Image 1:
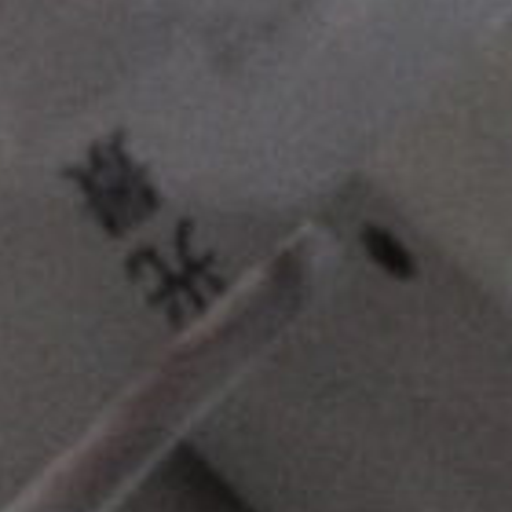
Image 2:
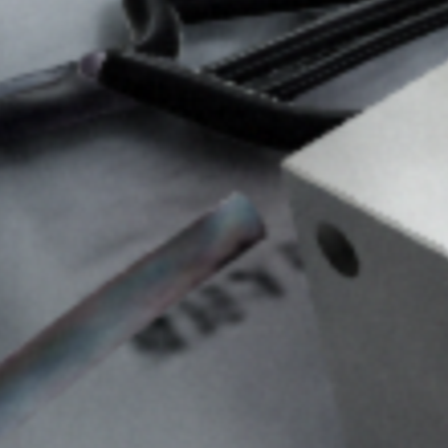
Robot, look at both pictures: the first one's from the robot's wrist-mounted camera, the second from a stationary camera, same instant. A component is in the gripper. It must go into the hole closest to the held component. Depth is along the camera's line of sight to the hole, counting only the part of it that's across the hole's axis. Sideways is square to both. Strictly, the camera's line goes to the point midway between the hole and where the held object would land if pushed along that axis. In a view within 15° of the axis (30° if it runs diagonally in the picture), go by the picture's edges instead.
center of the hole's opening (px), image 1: (387, 252)
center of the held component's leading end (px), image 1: (329, 246)
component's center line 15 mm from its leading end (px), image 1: (189, 383)
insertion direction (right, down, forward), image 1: [0.72, -0.64, 0.25]
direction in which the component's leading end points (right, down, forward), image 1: [0.72, -0.67, 0.16]
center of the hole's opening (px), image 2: (337, 250)
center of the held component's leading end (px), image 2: (251, 214)
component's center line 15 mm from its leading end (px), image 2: (113, 317)
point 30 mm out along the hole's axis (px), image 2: (54, 438)
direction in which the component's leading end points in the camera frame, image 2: [0.72, -0.59, 0.35]
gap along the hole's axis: 5.7 mm
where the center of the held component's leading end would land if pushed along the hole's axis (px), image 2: (301, 183)
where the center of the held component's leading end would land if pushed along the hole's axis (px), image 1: (379, 197)

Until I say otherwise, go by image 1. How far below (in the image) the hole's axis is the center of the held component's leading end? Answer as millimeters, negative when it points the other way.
-3.4

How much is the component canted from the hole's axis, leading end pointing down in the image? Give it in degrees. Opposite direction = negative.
0

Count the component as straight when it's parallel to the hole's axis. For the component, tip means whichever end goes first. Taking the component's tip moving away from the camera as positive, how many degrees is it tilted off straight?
-6°

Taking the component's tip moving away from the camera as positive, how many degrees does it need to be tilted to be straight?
6°

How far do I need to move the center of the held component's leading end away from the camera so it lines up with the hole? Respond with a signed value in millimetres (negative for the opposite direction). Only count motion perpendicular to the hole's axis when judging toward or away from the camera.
5.9

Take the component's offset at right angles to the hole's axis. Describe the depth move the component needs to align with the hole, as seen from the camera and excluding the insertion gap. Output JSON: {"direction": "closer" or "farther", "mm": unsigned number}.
{"direction": "farther", "mm": 5.9}
